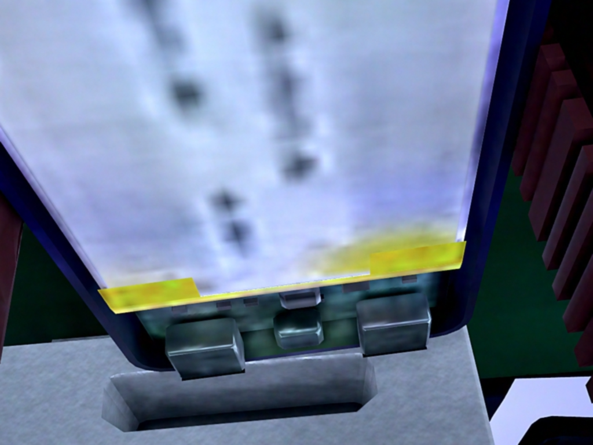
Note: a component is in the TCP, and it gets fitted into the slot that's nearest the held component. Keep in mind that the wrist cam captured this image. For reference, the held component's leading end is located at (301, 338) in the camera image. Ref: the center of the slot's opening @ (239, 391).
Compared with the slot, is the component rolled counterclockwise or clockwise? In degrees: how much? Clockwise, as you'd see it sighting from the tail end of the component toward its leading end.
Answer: counterclockwise, 1 degree
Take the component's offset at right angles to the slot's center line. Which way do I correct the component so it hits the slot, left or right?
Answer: left
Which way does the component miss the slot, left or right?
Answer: right
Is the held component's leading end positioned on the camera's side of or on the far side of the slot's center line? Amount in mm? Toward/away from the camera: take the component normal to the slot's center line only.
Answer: camera's side, 4.5 mm
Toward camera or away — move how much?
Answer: 4.5 mm away from the camera.
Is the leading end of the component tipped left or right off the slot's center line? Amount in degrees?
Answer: right, 4 degrees
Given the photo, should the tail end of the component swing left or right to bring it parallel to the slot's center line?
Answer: right
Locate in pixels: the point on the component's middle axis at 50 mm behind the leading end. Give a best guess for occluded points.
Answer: (268, 187)
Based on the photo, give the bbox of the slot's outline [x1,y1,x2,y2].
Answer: [101, 353, 377, 430]
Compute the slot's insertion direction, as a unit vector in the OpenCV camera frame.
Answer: [0.03, 0.56, 0.83]
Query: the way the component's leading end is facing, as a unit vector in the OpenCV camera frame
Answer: [0.10, 0.56, 0.82]
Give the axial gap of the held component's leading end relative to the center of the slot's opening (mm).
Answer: 33.5 mm
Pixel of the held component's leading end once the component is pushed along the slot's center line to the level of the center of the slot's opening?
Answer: (304, 397)
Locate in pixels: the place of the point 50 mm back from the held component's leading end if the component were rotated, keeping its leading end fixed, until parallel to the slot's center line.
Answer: (291, 185)
